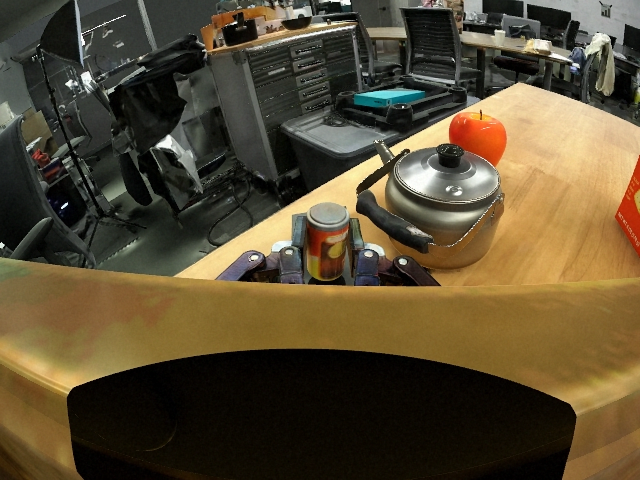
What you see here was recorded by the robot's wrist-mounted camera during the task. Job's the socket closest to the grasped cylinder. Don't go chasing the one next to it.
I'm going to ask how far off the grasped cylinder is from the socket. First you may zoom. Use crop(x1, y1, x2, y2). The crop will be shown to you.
crop(250, 190, 400, 340)
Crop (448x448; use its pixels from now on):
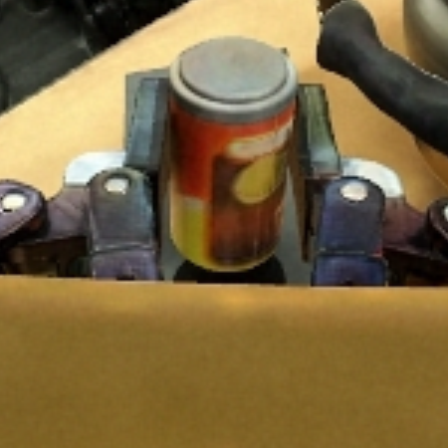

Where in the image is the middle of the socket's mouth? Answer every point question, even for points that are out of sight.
(227, 284)

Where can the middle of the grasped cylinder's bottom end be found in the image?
(226, 233)

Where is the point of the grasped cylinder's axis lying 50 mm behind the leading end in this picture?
(233, 68)

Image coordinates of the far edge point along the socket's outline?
(219, 242)

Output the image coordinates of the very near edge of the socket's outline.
(237, 329)

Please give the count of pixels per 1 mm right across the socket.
4.2

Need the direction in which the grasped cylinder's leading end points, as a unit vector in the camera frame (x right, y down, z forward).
[-0.02, 0.75, 0.66]

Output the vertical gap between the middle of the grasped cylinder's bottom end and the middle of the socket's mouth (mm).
3.7 mm

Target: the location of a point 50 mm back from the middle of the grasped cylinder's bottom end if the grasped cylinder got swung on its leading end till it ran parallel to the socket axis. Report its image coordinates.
(193, 72)

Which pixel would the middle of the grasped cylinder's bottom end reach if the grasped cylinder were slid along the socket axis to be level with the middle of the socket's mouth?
(228, 243)

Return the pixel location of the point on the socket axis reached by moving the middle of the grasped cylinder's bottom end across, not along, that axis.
(225, 274)

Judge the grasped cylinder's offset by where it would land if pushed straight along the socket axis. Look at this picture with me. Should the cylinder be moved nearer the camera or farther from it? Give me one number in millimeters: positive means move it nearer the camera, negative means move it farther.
+12.9 mm

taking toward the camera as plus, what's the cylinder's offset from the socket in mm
-12.9 mm

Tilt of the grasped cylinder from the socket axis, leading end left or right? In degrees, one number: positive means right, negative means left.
-10

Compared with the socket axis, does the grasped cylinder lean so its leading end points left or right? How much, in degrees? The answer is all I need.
left, 10°
